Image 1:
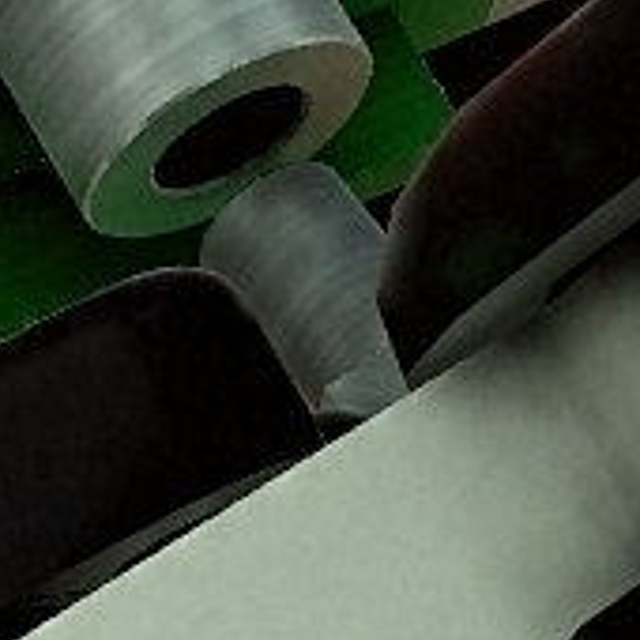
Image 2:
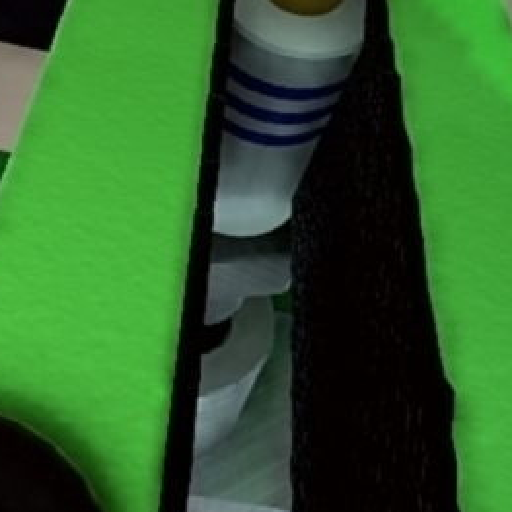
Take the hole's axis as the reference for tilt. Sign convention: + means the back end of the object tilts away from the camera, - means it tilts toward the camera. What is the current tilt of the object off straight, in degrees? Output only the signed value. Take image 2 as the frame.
-13
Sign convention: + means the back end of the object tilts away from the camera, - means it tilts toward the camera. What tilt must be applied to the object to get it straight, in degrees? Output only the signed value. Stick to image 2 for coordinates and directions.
+13
